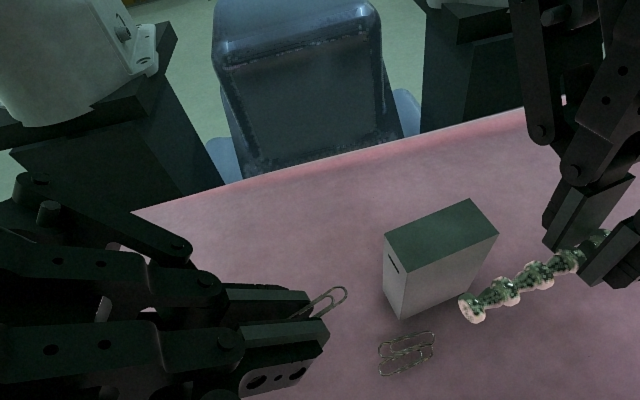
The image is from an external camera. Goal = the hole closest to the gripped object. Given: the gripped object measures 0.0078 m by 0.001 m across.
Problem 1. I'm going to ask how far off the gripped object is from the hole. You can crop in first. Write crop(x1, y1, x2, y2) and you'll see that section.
crop(280, 170, 460, 350)
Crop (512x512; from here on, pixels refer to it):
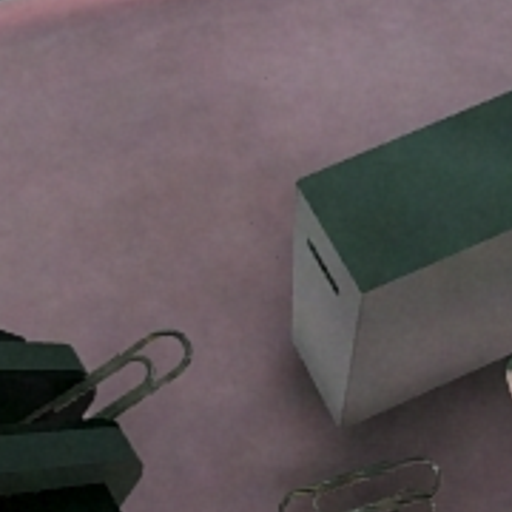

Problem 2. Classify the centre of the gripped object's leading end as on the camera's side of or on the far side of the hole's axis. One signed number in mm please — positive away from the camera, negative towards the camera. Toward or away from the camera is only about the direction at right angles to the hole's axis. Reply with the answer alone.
-6.2

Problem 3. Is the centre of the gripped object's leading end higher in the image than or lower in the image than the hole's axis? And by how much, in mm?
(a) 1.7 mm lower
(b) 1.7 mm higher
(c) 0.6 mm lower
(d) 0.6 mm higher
a

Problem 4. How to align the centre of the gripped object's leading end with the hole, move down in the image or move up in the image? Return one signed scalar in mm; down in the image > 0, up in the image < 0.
-1.7

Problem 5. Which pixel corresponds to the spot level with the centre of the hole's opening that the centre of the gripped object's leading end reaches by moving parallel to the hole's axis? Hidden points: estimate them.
(337, 274)

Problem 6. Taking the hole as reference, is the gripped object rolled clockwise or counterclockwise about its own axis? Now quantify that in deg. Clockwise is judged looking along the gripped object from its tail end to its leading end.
15° counterclockwise

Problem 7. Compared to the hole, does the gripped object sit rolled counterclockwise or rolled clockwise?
Counterclockwise

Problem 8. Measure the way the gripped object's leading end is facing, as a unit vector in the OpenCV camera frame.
[0.85, -0.50, 0.18]

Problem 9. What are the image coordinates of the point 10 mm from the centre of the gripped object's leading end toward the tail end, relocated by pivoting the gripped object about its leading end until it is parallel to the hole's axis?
(120, 367)

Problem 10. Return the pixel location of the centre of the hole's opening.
(323, 266)

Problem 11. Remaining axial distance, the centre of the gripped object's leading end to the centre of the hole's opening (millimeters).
22.6 mm

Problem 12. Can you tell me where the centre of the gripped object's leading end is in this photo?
(188, 338)

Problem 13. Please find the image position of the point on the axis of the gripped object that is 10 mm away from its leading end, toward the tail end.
(125, 379)

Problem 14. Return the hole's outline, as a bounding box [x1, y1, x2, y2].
[307, 238, 339, 296]

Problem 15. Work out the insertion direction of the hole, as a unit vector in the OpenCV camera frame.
[0.92, -0.37, 0.11]
